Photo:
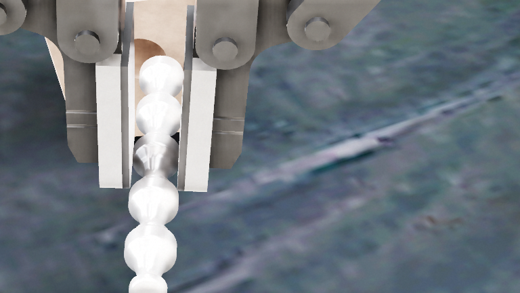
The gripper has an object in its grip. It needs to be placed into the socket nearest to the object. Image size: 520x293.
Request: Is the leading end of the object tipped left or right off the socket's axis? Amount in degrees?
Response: Left, 1 deg
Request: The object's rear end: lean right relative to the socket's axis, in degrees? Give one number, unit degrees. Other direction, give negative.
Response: 1
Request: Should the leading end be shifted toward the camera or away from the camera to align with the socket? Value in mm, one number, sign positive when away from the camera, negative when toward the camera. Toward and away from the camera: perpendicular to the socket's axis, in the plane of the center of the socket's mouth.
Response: 6.9
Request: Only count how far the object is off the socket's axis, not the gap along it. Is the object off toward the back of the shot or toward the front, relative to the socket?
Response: Toward the front
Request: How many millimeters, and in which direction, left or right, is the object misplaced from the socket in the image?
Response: 5.7 mm, right
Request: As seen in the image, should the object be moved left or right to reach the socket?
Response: Left
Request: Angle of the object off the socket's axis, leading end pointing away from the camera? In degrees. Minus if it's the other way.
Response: 7
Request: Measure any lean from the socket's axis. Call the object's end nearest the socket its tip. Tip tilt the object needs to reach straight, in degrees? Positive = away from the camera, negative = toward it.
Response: -7°
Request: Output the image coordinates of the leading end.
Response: [161, 73]
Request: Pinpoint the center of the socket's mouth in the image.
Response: [140, 59]
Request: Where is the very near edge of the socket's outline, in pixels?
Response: [142, 38]
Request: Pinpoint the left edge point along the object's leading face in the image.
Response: [139, 71]
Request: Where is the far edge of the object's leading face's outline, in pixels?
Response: [159, 91]
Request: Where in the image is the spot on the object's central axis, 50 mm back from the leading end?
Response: [153, 199]
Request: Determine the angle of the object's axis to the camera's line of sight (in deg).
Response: 34 deg
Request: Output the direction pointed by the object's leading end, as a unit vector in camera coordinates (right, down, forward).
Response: [-0.02, -0.60, 0.80]
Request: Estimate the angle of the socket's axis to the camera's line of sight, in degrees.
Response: 40 deg
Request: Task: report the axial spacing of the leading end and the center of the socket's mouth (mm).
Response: 12.8 mm
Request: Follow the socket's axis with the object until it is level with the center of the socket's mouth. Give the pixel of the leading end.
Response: [164, 40]
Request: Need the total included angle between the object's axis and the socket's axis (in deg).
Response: 7 deg
